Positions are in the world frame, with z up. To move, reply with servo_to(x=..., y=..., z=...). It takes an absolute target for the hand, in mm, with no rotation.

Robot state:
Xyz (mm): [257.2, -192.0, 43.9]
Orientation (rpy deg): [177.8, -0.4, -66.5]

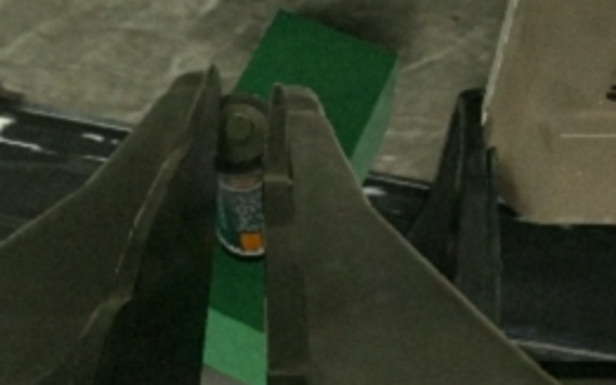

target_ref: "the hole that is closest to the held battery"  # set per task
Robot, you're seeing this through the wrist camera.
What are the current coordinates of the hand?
[257.2, -192.0, 43.9]
